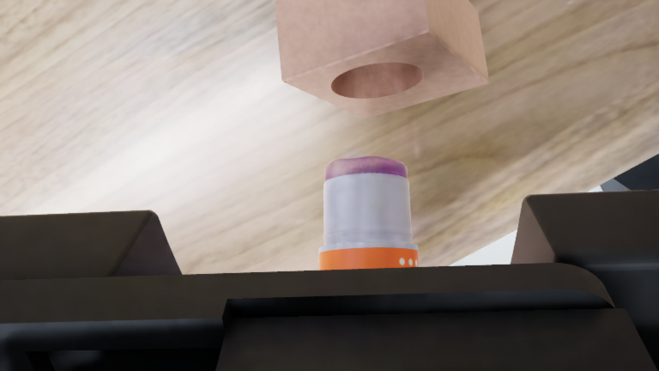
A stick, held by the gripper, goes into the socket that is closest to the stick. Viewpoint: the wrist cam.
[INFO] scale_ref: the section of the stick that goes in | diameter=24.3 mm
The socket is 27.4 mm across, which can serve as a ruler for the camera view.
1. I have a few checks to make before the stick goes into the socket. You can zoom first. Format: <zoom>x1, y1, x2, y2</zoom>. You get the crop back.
<zoom>160, 0, 500, 340</zoom>
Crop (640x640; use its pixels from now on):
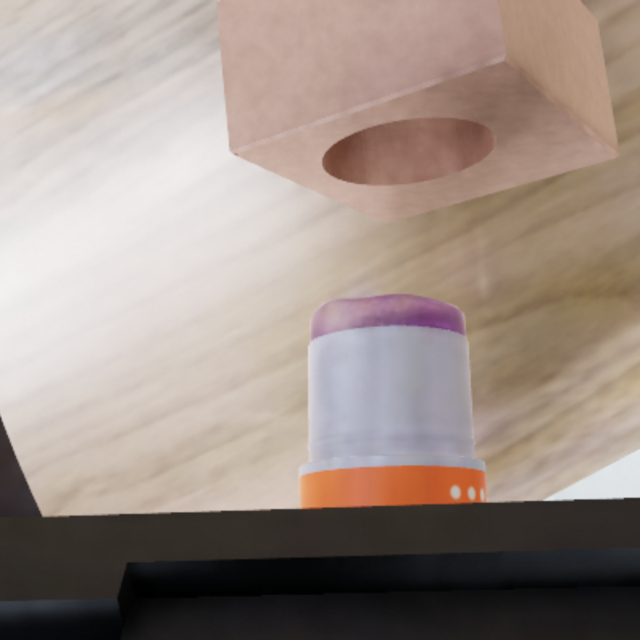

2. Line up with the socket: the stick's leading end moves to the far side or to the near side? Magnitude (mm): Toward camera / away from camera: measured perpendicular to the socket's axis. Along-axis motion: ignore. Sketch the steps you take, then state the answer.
Leading end at (385, 308), socket at (408, 153)
Gap along the axis ≈ 24.4 mm
Pushed straight in, it lands at (368, 157)
Its miss has a component of 1.8 px to the near side
Scale that way ≈ 2.33 px/mm
Offset = 1.8 / 2.33 = 0.8 mm
So: far side, 0.8 mm

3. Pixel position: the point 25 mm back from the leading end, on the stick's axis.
(391, 472)

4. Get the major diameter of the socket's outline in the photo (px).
175 px

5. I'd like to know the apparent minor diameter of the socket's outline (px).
64 px

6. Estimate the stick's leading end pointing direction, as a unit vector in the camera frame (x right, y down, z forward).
[-0.02, -0.98, 0.22]

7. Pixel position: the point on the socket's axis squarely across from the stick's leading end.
(427, 304)
